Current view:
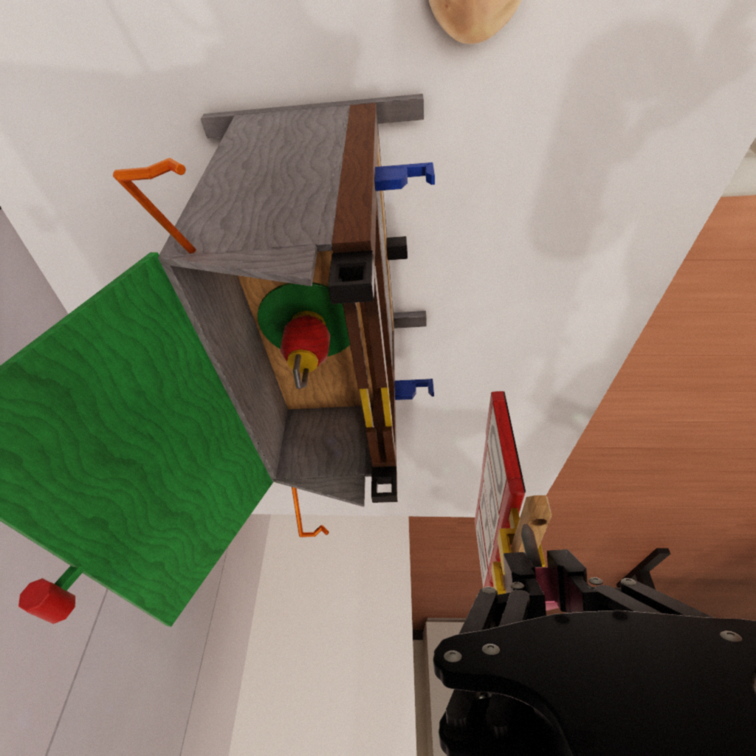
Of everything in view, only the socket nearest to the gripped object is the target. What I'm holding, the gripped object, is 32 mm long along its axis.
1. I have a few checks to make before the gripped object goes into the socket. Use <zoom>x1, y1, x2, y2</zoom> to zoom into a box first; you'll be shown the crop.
<zoom>490, 510, 590, 610</zoom>
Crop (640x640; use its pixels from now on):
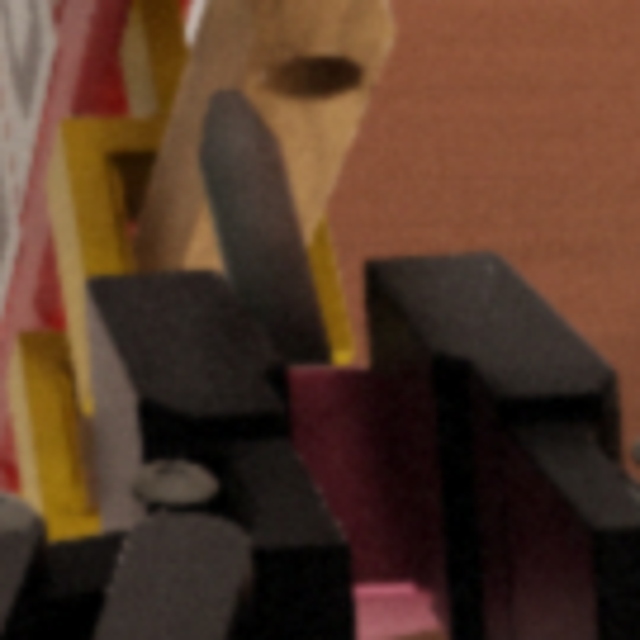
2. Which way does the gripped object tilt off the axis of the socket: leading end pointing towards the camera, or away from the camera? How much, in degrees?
4 degrees towards
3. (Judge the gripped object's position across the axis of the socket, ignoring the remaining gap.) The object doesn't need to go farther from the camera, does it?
Yes, it does.
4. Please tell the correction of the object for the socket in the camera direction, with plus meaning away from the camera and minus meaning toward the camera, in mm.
+4.6 mm
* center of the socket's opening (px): (311, 77)
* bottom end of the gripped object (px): (225, 93)
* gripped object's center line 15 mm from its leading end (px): (280, 327)
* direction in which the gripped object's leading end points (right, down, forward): [-0.04, -0.78, 0.62]
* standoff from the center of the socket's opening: 2.3 mm
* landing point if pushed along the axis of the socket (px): (218, 59)
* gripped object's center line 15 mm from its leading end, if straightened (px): (272, 323)
